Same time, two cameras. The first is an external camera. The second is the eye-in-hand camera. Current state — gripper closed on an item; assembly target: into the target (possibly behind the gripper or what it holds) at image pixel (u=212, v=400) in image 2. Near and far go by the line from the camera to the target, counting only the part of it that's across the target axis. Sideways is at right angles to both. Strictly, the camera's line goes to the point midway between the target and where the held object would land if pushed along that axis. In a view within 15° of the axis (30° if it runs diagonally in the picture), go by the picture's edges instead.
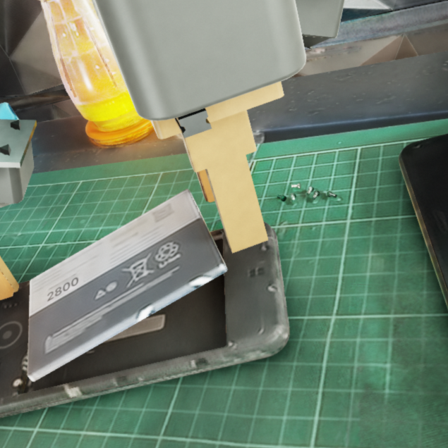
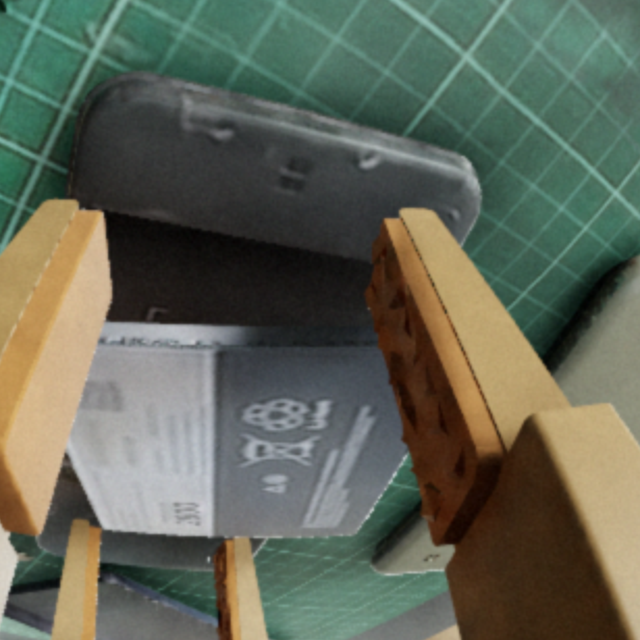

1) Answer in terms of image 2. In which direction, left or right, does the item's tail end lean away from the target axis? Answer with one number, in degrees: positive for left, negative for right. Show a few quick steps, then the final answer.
Leading end at [236, 454]
10 mm back along its center line: [235, 505]
If it were straight, that would be at [240, 501]
The difference has a component of 5.5 px left
At about 5.95 px/mm, that's 5.5 / 5.95 = 0.9 mm
Its tail end leans asin(0.9 / 10) = 5° that way, so its leading end points right
Final answer: 5
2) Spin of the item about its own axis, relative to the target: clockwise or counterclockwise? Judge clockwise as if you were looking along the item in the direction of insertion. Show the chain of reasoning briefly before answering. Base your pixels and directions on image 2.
Across its leading end, its midline runs from [73, 443] to [396, 452]
Matched to the target, that would run from [70, 425] to [382, 468]
So it's rolled about 14° counterclockwise
Final answer: counterclockwise
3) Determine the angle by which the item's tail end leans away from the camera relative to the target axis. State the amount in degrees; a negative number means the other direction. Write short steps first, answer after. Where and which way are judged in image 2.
If it were straight, the item would be seen about 57° from end-on
It's seen about 64° from end-on
Its tail end leans 64 - 57 = 7° away from the camera, so its leading end points toward the camera
Final answer: 7
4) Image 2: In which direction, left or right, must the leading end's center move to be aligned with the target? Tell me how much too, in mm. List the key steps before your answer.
Leading end at [236, 454], target at [212, 400]
Gap along the axis ≈ 16.0 mm
Pushed straight in, it lands at [229, 387]
Its miss has a component of 18.6 px right
Scale that way ≈ 5.03 px/mm
Offset = 18.6 / 5.03 = 3.7 mm
Final answer: 3.7 mm left
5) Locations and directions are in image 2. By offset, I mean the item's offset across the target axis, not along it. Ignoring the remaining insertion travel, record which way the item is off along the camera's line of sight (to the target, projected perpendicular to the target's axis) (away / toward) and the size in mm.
Toward, 4.0 mm
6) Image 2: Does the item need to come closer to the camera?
No.
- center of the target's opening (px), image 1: [125, 307]
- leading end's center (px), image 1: [121, 279]
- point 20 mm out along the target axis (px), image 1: [105, 270]
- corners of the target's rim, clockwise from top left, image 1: [47, 277], [222, 229], [227, 346], [15, 395]
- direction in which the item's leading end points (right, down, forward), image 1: [0.48, 0.77, 0.43]
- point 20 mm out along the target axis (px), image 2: [217, 485]
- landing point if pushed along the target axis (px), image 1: [137, 308]
